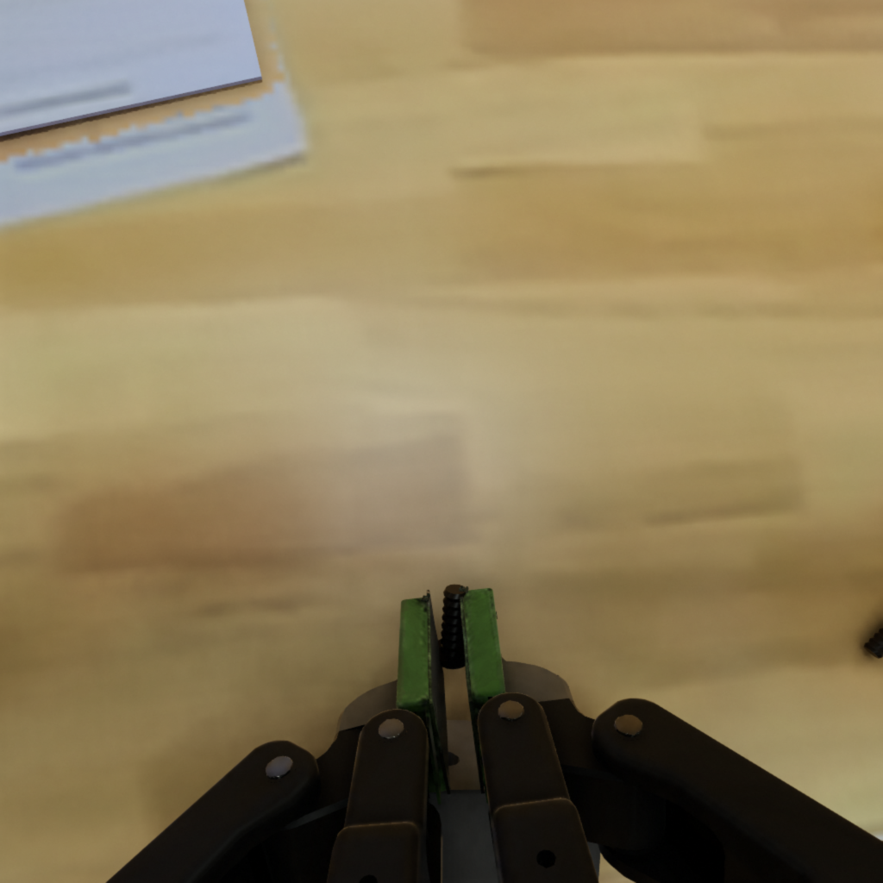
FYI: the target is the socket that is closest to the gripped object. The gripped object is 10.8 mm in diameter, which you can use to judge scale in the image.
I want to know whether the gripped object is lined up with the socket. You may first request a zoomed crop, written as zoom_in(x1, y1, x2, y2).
zoom_in(270, 500, 580, 810)
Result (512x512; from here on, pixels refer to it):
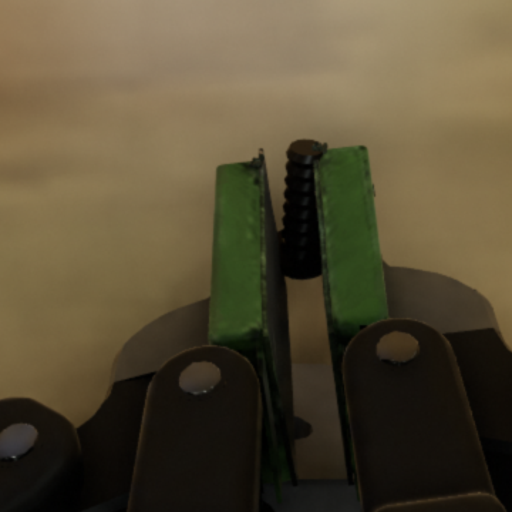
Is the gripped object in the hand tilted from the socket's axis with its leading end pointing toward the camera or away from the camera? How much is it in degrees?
22 deg away
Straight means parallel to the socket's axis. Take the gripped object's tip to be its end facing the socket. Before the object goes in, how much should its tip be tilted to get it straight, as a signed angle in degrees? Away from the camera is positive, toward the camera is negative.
-22°
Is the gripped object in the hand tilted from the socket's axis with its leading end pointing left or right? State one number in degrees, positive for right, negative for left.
2
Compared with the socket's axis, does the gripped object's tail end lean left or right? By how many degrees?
2 deg left
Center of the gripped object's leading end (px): [299, 268]
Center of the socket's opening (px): [269, 424]
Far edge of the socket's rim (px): [271, 410]
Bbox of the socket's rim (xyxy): [226, 409, 312, 440]
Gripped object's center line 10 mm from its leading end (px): [303, 207]
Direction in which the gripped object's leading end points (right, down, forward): [-0.05, 0.97, 0.24]
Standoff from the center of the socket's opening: 22 mm
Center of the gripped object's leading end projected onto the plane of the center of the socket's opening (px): [282, 425]
